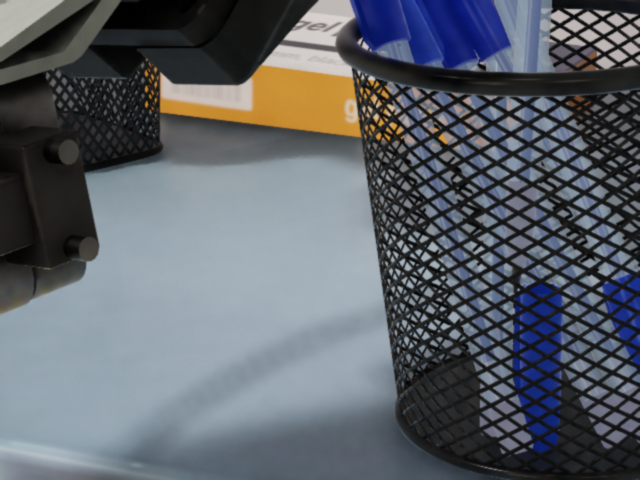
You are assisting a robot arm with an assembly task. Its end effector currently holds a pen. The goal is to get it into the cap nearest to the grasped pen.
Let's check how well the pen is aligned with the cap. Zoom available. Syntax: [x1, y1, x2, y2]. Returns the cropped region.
[430, 200, 580, 350]
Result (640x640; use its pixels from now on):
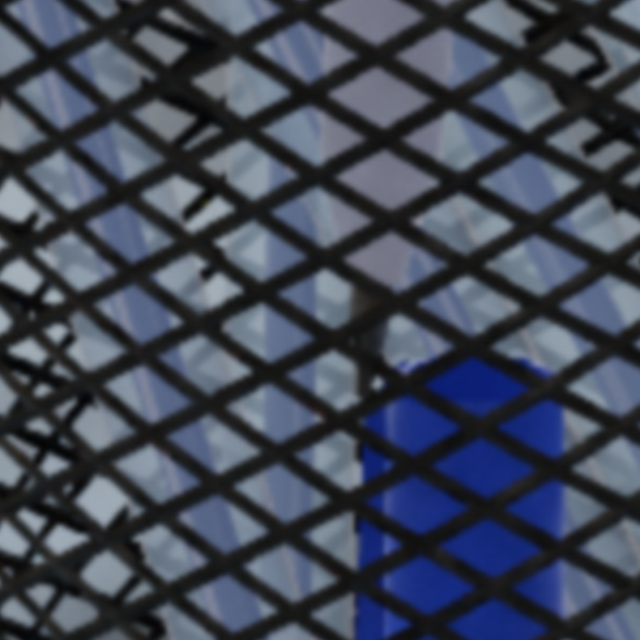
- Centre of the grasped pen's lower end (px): [364, 396]
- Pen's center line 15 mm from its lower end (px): [383, 110]
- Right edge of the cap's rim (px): [548, 379]
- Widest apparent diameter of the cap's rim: 144 px
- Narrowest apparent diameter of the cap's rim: 49 px
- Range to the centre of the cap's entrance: 46.7 cm
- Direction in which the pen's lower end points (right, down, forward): [-0.06, 1.00, 0.05]
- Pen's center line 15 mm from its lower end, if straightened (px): [364, 124]
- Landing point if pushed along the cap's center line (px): [364, 427]
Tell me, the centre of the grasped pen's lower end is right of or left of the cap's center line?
Left
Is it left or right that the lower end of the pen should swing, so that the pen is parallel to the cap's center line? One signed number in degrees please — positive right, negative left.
4
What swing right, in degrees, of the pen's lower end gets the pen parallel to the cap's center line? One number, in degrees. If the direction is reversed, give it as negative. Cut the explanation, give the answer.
4
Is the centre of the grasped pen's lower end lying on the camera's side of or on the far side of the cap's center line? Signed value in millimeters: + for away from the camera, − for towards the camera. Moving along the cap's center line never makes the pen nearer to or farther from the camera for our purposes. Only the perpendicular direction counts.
-7
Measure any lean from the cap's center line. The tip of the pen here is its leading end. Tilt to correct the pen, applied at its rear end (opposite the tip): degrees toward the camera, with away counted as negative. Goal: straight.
16°
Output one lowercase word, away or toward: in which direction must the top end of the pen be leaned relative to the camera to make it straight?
toward
